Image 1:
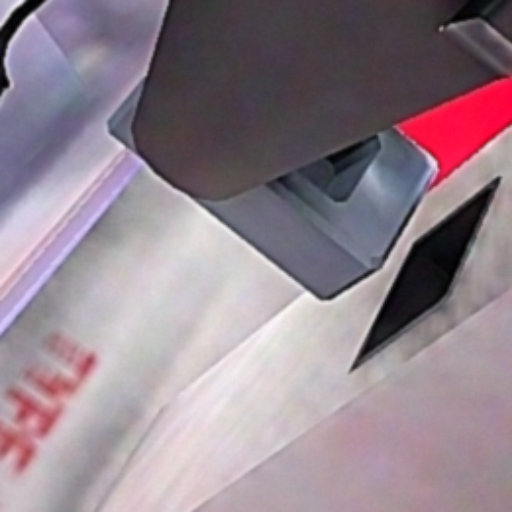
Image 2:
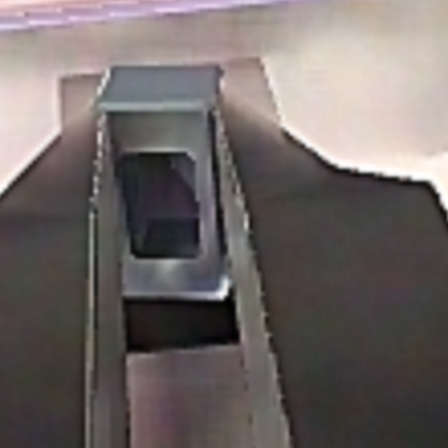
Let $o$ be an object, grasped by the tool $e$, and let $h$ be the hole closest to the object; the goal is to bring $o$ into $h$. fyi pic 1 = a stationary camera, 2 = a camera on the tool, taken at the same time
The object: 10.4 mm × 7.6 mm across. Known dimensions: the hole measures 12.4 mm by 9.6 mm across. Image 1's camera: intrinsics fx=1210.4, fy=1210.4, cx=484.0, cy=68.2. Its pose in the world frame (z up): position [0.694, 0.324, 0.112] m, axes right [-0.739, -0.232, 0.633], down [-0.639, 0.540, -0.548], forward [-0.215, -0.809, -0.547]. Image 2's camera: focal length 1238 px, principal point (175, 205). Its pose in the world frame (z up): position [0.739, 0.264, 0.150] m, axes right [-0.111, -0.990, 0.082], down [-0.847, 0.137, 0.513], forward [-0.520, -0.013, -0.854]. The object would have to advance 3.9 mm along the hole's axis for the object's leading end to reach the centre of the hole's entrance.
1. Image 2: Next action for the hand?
Twist the object 13° anticlockwise, as seen from its back end. Then guide it straight in.

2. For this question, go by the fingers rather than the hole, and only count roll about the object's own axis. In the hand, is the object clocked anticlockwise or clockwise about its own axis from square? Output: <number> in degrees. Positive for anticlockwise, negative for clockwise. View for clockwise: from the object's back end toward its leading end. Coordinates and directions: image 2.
-11

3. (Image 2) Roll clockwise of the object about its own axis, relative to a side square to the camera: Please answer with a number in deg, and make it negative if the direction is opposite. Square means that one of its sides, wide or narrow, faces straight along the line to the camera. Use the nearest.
12

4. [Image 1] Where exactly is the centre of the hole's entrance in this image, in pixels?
(428, 269)

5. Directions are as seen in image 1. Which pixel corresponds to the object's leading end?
(387, 233)

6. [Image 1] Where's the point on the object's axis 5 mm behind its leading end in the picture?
(332, 189)

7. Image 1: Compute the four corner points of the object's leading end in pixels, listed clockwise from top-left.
(392, 200), (445, 162), (381, 273), (327, 306)

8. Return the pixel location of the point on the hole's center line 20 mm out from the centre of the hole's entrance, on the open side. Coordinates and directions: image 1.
(210, 82)

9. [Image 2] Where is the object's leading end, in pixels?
(177, 277)

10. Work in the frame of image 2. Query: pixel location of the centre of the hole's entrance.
(178, 312)

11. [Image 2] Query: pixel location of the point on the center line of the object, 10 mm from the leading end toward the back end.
(167, 183)

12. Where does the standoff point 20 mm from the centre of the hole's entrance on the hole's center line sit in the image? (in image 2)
(162, 123)

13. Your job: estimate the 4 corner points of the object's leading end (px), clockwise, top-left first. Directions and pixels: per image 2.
(129, 254), (237, 255), (228, 301), (115, 300)

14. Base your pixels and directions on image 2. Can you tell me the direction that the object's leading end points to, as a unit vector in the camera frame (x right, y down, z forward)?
[0.09, 0.86, 0.51]

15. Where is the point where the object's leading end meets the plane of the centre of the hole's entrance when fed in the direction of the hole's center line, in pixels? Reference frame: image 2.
(180, 311)

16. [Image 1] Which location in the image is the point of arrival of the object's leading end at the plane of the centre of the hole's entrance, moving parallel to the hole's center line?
(427, 268)
